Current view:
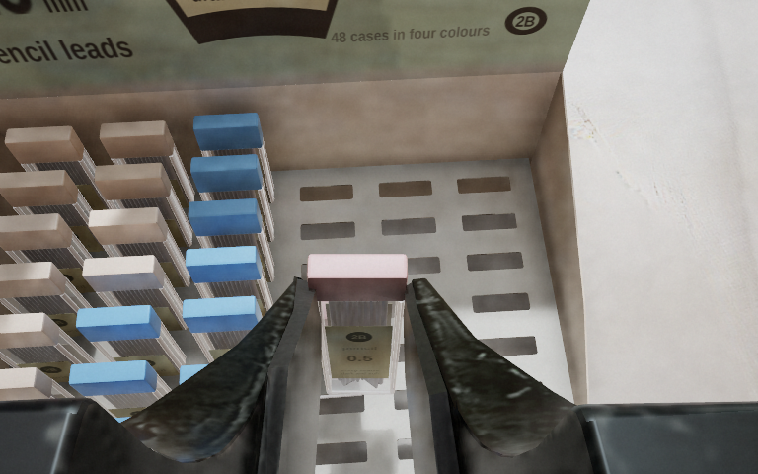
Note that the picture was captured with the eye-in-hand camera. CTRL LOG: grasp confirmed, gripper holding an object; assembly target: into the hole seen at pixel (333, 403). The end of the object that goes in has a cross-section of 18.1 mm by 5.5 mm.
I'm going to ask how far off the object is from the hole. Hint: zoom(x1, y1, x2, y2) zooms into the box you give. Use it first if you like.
zoom(250, 240, 470, 460)
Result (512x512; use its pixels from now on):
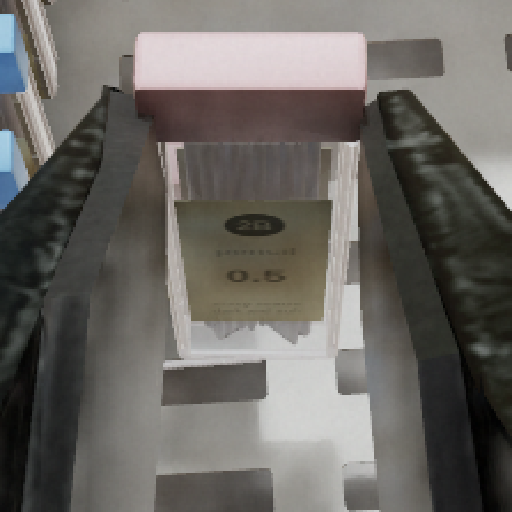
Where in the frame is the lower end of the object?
(258, 337)
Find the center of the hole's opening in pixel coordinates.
(195, 381)
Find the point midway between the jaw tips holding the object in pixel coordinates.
(250, 82)
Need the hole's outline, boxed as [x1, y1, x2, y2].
[124, 354, 267, 407]
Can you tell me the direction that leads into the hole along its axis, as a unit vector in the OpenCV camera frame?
[0.00, 0.45, 0.89]
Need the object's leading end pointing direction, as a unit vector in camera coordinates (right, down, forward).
[-0.01, 0.47, 0.88]
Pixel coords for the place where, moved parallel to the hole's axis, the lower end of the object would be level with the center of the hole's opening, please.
(261, 379)
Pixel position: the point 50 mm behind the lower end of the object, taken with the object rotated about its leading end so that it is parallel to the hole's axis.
(247, 182)
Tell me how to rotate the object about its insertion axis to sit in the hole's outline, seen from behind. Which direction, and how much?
Counterclockwise, 3.2 degrees
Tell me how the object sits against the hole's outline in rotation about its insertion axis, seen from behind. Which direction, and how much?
Clockwise, 3.2 degrees
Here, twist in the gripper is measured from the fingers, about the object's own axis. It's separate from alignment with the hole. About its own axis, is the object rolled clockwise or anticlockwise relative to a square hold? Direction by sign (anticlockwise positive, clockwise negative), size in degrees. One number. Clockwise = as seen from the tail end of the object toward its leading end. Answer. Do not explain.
-1.0
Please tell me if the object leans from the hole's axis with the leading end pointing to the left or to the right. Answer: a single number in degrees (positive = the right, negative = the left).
-0.6
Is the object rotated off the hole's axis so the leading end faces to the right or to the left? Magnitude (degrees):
left, 0.6°
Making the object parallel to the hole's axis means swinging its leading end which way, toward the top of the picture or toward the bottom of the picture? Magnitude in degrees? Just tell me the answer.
up, 1.1°
